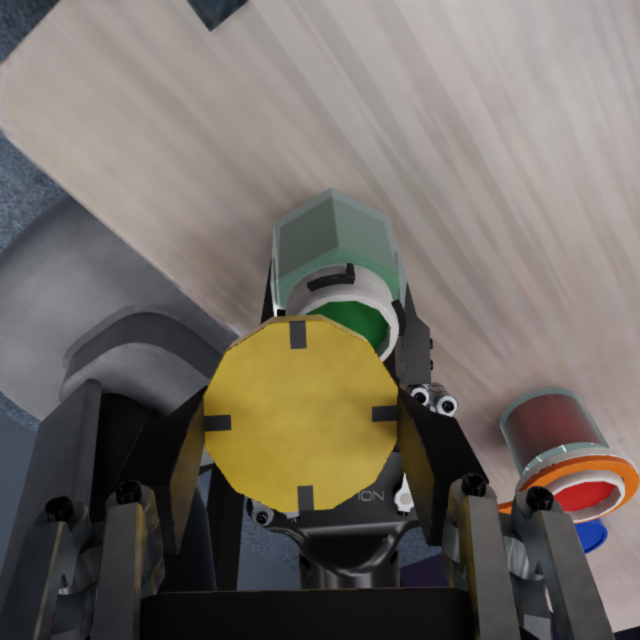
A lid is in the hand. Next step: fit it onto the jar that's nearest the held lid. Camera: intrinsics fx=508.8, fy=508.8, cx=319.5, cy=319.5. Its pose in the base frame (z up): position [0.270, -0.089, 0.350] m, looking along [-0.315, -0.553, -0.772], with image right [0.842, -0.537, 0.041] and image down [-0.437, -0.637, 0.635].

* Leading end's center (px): [301, 402]
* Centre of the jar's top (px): [342, 339]
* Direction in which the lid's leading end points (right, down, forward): [-0.05, -0.11, 0.99]
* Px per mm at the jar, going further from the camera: 1.9
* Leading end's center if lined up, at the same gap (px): [349, 401]
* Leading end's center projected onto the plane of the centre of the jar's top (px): [300, 339]

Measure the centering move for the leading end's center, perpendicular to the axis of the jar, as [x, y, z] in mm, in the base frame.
[14.1, -9.4, 0.0]

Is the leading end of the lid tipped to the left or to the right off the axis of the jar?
Left

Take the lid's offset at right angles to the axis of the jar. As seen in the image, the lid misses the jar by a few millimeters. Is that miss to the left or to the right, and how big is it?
To the left, 16.9 mm

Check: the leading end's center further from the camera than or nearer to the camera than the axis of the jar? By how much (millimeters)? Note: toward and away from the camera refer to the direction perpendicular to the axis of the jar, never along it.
Nearer, 1.2 mm

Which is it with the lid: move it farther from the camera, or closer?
Move it farther from the camera, 1.2 mm.

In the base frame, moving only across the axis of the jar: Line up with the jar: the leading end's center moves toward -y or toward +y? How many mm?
-y, 9.4 mm

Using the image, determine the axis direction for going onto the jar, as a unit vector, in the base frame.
[0.00, 0.00, -1.00]

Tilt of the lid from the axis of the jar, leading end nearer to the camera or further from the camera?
Further

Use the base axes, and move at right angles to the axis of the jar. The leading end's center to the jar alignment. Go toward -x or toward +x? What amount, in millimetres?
+x, 14.1 mm
